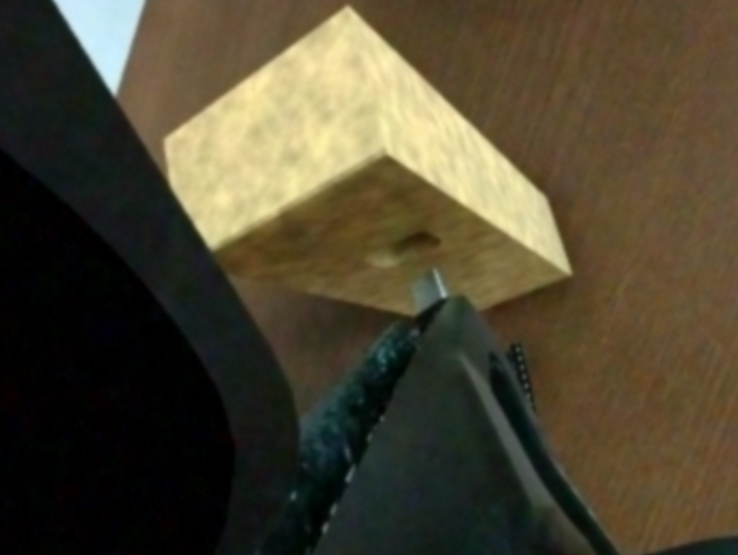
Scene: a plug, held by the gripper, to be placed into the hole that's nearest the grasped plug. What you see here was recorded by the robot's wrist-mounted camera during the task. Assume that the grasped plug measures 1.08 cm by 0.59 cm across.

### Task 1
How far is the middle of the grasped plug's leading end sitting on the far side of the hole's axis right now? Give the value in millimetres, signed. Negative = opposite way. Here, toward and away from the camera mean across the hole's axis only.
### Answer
-0.5
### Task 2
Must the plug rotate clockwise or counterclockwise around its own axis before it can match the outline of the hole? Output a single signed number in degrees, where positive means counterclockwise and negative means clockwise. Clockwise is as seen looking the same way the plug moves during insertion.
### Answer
-14.7
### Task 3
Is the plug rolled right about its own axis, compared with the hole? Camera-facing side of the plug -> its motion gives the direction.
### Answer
No
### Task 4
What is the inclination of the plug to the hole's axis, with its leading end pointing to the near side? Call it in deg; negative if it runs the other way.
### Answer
-3.0
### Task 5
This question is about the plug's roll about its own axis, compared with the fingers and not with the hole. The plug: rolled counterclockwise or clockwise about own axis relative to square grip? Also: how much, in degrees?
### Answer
Counterclockwise, 16.1 degrees
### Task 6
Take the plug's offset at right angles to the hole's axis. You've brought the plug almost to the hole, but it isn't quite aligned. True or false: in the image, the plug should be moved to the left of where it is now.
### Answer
True
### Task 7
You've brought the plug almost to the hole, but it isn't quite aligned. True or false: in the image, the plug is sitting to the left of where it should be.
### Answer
False
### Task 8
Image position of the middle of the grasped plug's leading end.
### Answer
(424, 276)
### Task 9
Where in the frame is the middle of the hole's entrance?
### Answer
(403, 250)
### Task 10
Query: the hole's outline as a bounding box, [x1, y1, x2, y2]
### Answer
[365, 232, 440, 266]
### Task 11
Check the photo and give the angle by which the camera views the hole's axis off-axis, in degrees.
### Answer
68.4 degrees
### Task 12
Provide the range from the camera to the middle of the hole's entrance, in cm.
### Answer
12.7 cm
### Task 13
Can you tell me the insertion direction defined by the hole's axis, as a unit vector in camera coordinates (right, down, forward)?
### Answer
[-0.24, -0.94, 0.25]
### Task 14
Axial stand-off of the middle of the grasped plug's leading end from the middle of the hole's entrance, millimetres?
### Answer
7.2 mm
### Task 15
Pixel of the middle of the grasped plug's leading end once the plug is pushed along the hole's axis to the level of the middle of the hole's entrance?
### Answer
(415, 246)
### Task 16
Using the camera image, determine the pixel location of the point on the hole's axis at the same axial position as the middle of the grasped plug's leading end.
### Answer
(411, 280)
